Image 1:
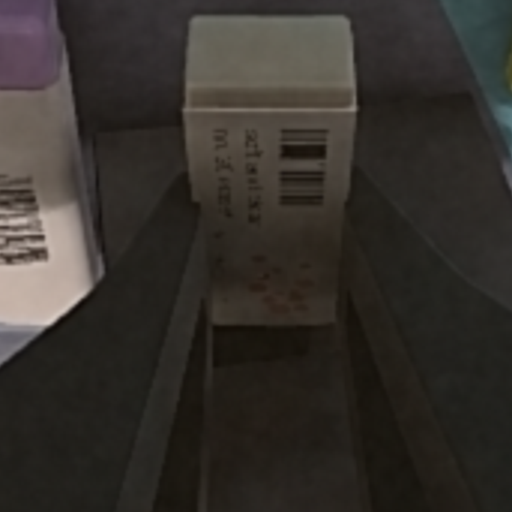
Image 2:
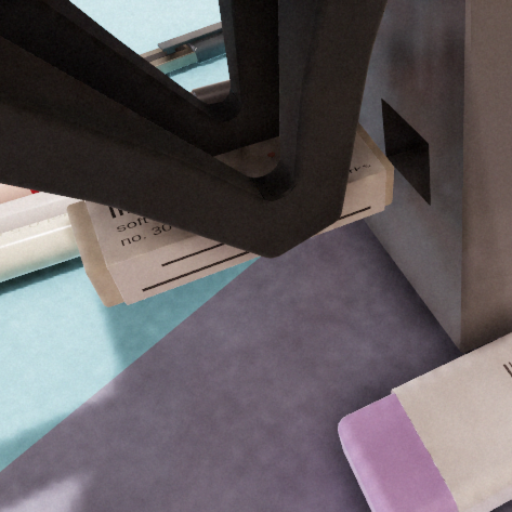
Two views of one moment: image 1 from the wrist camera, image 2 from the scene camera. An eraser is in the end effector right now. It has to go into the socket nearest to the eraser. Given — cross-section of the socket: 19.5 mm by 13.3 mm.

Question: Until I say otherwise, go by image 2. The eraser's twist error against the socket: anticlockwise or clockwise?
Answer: The twist error is clockwise.
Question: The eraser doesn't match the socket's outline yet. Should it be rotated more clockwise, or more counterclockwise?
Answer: It should be rotated more counterclockwise.
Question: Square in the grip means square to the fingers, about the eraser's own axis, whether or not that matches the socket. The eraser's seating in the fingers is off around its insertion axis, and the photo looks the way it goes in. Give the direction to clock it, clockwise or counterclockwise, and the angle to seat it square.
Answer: counterclockwise, 2°
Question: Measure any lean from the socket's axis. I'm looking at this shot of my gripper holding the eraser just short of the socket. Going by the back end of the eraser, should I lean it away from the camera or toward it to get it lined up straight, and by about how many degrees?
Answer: Away from the camera, 3°
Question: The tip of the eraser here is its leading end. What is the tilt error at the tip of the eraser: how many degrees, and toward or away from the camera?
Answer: 3° away from the camera
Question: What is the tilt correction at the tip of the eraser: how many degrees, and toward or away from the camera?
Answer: 3° toward the camera
